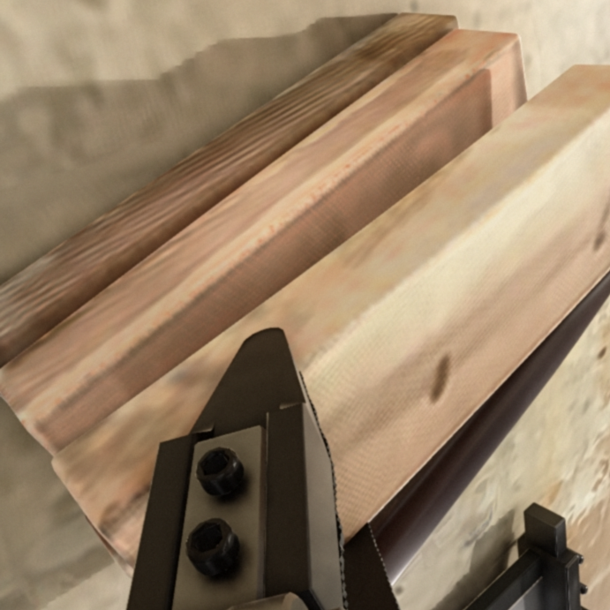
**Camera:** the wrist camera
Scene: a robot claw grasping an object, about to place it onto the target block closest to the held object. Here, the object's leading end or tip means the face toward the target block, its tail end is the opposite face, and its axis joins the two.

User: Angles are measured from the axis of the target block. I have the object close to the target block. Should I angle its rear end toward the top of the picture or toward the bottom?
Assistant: Bottom
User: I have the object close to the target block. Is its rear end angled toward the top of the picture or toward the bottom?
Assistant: Top
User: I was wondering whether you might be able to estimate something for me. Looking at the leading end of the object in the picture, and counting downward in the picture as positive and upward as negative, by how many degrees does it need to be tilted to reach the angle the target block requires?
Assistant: -3.0°
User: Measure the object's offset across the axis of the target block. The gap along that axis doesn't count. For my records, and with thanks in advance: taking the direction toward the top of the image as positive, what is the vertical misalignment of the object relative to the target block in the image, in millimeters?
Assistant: -1.0 mm
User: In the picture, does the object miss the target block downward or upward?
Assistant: It misses downward in the picture.
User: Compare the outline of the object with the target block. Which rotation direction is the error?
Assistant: Clockwise
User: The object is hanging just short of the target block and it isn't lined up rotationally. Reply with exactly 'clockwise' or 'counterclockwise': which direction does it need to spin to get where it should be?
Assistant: counterclockwise
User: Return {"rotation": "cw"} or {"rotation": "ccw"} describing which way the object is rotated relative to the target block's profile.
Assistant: {"rotation": "cw"}
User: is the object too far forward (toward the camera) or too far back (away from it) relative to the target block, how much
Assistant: too far back, 2.2 mm
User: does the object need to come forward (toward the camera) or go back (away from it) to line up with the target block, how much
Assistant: forward, 2.2 mm
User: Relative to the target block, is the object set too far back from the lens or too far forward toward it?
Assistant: Too far back from the lens, 2.2 mm.
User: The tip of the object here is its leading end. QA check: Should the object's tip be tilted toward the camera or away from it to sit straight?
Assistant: The tip should be tilted 2.9° toward the camera.
